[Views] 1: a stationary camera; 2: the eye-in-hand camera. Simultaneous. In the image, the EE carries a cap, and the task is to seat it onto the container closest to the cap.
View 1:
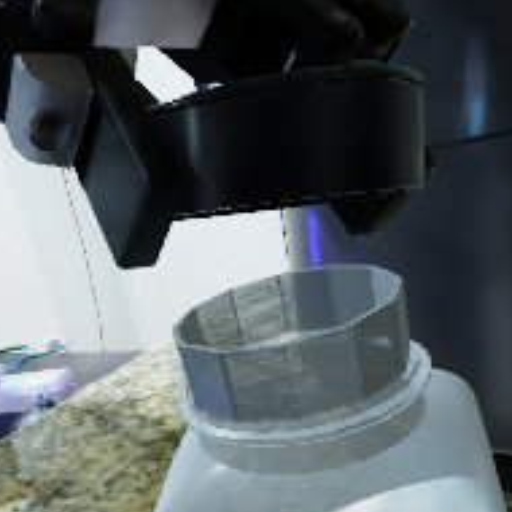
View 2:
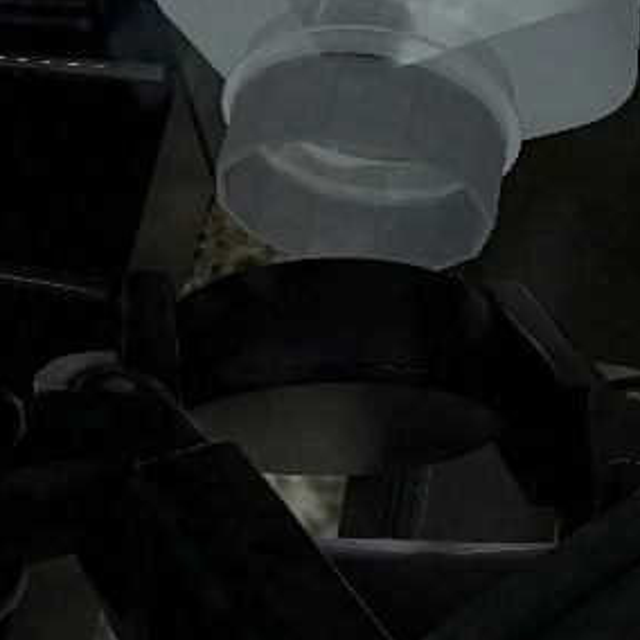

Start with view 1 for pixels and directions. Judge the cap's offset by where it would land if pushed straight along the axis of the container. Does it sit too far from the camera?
No.
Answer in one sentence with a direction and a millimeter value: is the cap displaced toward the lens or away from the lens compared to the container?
It is displaced 2 mm toward the lens.
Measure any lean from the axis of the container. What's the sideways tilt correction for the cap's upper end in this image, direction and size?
Left, 9°
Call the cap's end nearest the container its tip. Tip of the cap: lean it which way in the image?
Right
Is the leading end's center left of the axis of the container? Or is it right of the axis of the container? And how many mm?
2 mm right
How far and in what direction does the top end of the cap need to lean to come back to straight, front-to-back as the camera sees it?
11° toward the camera
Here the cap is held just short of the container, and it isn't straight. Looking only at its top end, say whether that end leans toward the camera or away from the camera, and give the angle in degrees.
Away from the camera, 11°
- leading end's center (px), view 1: (270, 207)
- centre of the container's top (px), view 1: (279, 304)
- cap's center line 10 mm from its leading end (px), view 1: (268, 155)
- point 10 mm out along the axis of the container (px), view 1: (270, 260)
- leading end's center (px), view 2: (324, 328)
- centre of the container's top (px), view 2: (348, 213)
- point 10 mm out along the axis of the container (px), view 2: (338, 263)
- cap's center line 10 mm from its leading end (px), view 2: (327, 383)
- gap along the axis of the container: 21 mm
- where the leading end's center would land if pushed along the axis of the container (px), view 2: (345, 221)
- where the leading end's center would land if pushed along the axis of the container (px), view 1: (289, 305)
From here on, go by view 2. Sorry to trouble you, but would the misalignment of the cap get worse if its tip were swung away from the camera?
Yes
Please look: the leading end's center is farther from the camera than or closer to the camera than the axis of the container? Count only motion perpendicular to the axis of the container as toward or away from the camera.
farther
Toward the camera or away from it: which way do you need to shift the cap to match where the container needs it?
Toward
